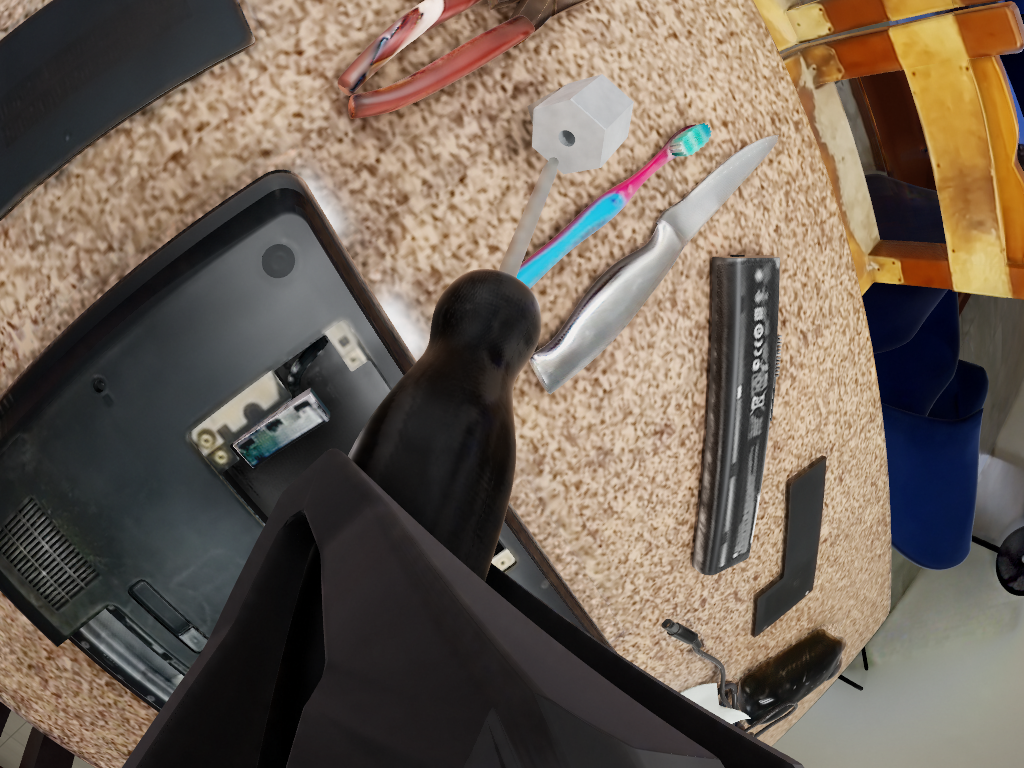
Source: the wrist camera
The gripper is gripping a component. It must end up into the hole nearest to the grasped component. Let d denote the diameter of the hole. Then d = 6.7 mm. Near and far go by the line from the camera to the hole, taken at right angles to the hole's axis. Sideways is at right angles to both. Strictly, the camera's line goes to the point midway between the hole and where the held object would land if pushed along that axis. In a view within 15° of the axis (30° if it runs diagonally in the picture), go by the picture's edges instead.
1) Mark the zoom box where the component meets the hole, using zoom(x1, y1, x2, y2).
zoom(510, 110, 610, 210)
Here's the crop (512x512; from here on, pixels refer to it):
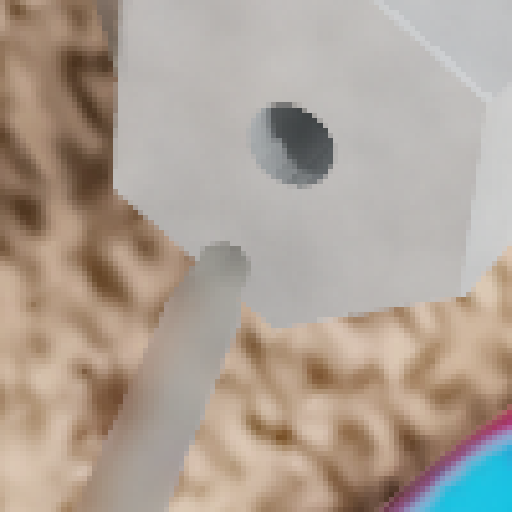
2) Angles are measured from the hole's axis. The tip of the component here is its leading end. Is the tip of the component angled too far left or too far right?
Too far left
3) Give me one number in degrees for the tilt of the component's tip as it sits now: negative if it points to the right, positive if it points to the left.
+10°
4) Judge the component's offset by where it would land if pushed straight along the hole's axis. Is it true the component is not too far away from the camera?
No
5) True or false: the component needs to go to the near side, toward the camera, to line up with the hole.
True
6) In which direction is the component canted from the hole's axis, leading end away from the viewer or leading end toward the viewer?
away
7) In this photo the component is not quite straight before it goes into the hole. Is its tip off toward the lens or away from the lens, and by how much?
Away from the lens, 12°
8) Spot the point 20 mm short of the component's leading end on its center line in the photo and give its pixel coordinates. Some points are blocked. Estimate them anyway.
[174, 382]
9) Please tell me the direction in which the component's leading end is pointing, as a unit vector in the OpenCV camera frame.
[0.24, -0.77, 0.59]
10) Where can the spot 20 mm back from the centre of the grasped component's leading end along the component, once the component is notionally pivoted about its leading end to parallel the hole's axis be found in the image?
[96, 380]
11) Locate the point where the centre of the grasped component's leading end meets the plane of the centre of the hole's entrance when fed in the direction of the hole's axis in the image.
[257, 222]
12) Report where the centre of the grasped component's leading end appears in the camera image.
[230, 248]
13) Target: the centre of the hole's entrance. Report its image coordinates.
[291, 145]
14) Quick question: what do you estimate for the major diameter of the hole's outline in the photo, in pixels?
94 px
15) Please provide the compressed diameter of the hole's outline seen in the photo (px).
74 px
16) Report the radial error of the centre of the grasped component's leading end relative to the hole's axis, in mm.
7.4 mm
